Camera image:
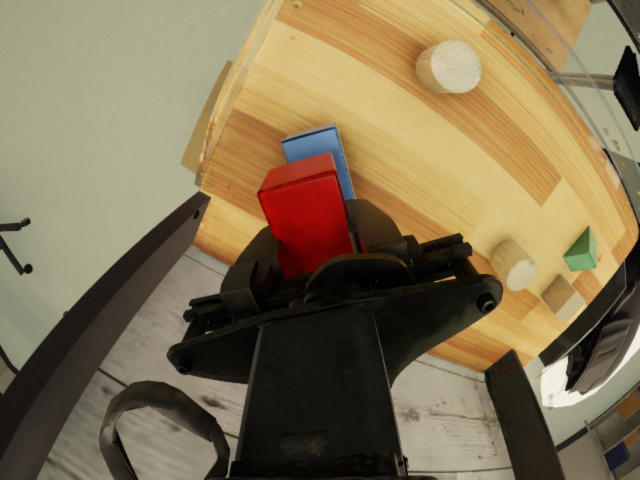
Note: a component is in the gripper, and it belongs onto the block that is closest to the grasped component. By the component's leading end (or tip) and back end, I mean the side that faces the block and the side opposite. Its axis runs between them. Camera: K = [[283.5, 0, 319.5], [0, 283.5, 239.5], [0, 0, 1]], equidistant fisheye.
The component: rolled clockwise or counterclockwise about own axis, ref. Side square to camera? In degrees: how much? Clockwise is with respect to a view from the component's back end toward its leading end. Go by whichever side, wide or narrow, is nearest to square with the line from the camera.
14° counterclockwise
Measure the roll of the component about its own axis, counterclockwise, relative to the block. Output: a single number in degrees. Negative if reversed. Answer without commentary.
0
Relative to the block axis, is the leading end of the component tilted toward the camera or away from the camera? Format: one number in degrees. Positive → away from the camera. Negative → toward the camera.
-1
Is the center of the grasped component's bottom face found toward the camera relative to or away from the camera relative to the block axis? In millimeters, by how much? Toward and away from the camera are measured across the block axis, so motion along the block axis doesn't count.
9.3 mm away
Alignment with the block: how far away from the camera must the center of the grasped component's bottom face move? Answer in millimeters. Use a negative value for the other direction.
-9.3
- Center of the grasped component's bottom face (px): (318, 220)
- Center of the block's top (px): (323, 189)
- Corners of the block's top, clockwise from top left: (279, 141), (335, 125), (363, 233), (313, 244)
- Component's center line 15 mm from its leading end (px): (318, 235)
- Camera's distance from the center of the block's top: 14.9 cm
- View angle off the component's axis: 26°
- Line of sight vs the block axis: 18°
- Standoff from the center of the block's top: 19.4 mm
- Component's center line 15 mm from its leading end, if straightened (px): (315, 234)
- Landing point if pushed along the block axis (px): (320, 205)
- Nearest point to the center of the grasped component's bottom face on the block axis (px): (321, 202)
